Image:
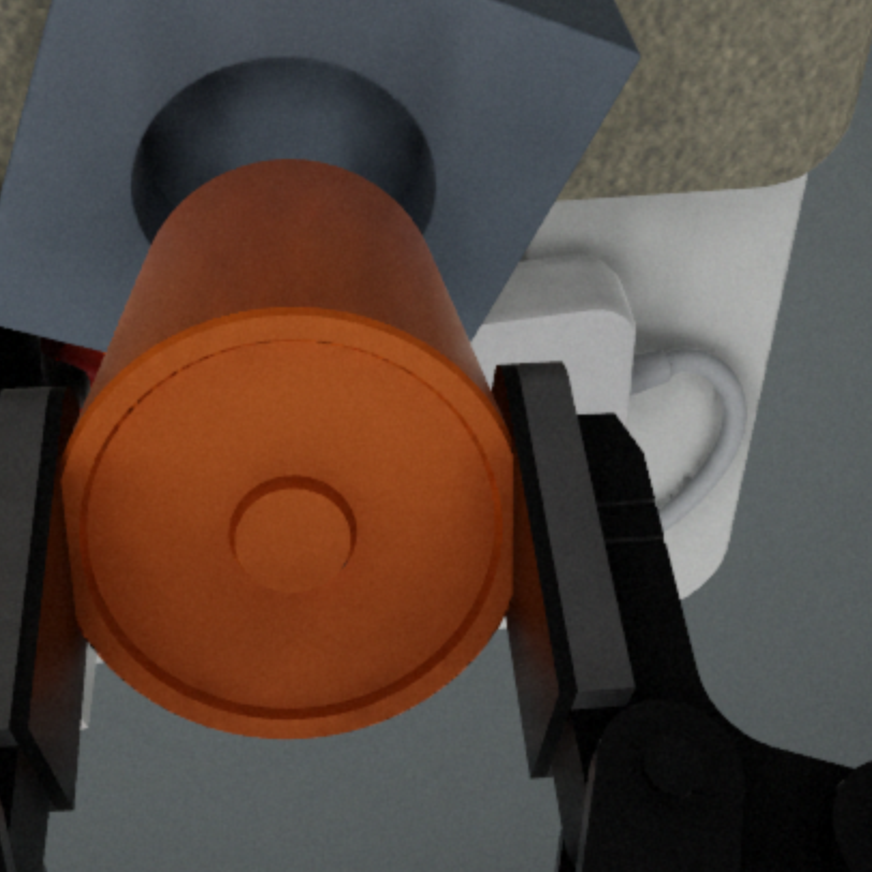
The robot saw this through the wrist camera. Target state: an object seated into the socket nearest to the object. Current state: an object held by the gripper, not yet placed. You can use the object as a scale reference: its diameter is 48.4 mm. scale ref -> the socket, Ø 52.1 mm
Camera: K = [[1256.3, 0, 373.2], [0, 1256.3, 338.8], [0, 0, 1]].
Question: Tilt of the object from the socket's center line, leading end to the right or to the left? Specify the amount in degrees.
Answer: 0.4 degrees right
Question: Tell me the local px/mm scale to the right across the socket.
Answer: 5.8
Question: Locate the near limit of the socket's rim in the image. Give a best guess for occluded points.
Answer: (280, 57)
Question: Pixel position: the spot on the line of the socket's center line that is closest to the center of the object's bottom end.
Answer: (287, 284)
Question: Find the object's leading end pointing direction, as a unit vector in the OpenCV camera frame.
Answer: [-0.07, -0.31, 0.95]
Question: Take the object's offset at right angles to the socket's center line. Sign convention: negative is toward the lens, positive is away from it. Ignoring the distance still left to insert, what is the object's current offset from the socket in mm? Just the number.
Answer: 4.8
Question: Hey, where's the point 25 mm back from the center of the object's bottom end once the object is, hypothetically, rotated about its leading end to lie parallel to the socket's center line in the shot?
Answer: (293, 415)
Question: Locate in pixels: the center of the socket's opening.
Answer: (285, 194)
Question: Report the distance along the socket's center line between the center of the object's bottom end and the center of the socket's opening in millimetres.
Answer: 25.1 mm
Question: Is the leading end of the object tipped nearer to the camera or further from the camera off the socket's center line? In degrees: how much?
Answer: 22.5 degrees further
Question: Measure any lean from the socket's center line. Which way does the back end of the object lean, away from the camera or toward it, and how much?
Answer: Toward the camera, 22.5 degrees.
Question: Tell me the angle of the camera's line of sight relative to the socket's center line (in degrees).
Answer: 34.2
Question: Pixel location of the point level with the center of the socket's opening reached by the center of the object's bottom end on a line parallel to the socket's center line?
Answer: (287, 217)
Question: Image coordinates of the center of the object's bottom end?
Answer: (290, 307)
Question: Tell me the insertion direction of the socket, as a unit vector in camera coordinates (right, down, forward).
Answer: [-0.07, -0.65, 0.75]
